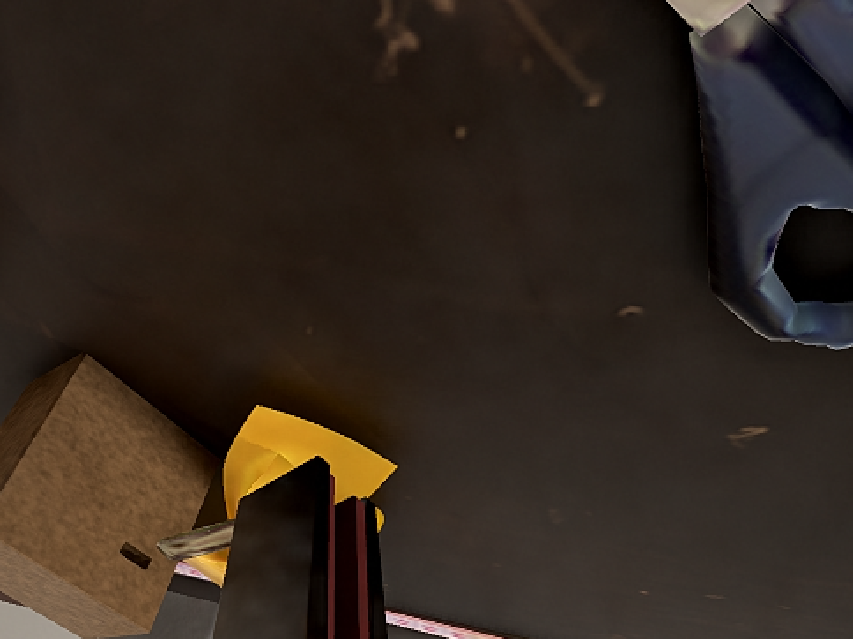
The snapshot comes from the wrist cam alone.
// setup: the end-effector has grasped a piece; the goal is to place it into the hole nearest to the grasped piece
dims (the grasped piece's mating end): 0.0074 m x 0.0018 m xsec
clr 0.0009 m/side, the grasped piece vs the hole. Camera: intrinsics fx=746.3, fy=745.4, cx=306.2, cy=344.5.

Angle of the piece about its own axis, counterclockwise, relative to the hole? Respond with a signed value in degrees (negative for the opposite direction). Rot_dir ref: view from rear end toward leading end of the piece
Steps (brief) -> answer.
Across its leading end, its midline runs from (154, 543) to (170, 559)
Matched to the hole, that would run from (153, 545) to (171, 557)
So it's rolled about 12° clockwise
Answer: -12

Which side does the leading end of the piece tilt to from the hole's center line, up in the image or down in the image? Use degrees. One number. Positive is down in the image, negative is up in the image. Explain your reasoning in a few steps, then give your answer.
Leading end at (162, 551)
20 mm back along its center line: (214, 539)
If it were straight, that would be at (213, 540)
The difference has a component of 0.9 px up in the image
At about 4.44 px/mm, that's 0.9 / 4.44 = 0.2 mm
Its rear end leans asin(0.2 / 20) = 1° that way, so its leading end points down in the image
Answer: 1

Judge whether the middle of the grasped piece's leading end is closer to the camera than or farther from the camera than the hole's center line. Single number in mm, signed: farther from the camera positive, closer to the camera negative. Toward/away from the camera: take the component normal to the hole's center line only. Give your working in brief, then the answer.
Leading end at (162, 551), hole at (135, 556)
Gap along the axis ≈ 9.0 mm
Pushed straight in, it lands at (141, 556)
Its miss has a component of 5.7 px farther from the camera
Scale that way ≈ 3.37 px/mm
Offset = 5.7 / 3.37 = 1.7 mm
Answer: 1.7
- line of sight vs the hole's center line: 34 degrees
